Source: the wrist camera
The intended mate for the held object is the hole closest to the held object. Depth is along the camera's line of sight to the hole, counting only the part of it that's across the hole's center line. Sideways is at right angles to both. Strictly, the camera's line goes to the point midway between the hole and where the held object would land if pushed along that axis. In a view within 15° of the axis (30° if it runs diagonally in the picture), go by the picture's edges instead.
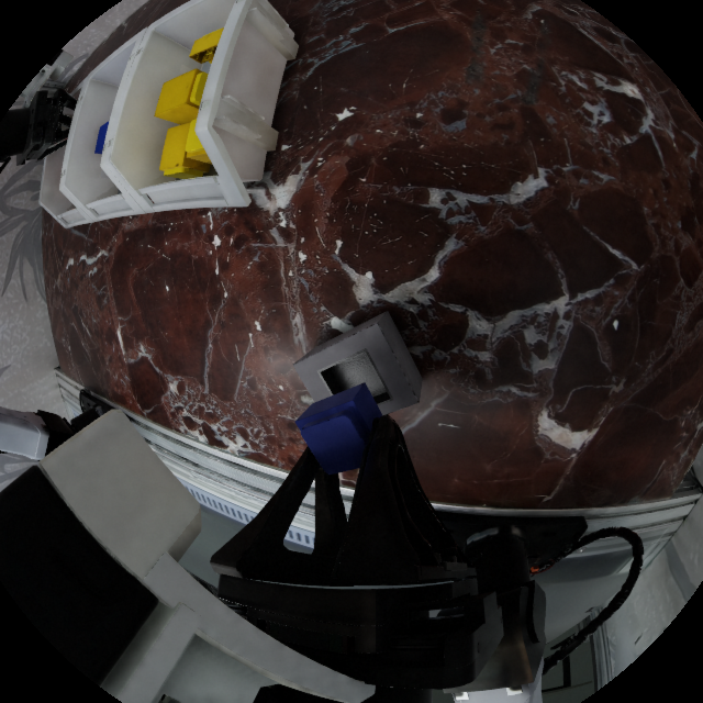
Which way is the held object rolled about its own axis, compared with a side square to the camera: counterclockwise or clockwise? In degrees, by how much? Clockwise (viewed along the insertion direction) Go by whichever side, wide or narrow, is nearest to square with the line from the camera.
35° clockwise
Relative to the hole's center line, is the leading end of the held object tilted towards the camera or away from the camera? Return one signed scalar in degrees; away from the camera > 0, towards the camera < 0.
1
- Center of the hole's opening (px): (354, 385)
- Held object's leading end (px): (352, 420)
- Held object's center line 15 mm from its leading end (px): (342, 436)
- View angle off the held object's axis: 35°
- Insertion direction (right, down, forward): [0.28, -0.31, 0.91]
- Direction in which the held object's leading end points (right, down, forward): [0.29, -0.28, 0.91]
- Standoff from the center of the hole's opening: 37 mm
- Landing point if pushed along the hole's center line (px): (369, 389)
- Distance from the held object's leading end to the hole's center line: 9 mm
